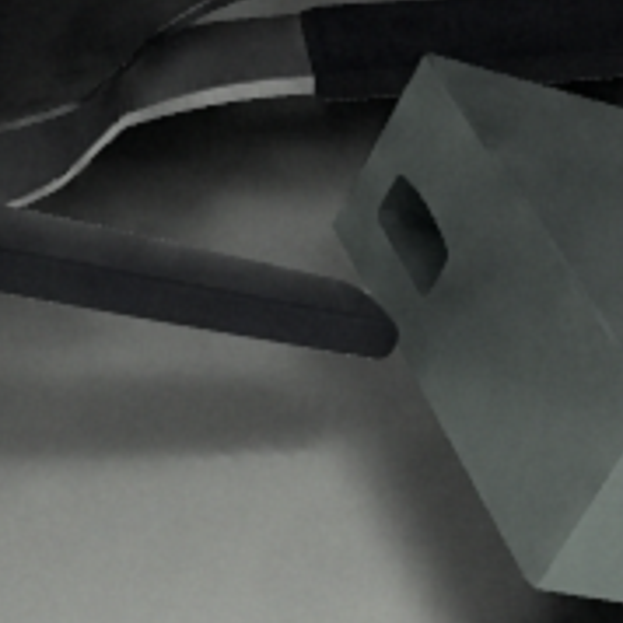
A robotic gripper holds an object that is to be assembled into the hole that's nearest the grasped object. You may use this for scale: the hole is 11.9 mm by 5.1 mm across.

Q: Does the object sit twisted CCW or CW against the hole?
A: It sits twisted 14° CCW.
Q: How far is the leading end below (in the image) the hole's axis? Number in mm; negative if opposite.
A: 7.6
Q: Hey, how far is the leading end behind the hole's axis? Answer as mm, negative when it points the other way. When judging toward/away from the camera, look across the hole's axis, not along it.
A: 0.8
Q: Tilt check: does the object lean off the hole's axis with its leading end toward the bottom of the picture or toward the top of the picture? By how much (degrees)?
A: 0°
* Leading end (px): (377, 321)
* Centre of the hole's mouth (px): (413, 232)
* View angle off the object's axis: 59°
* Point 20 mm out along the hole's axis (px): (195, 180)
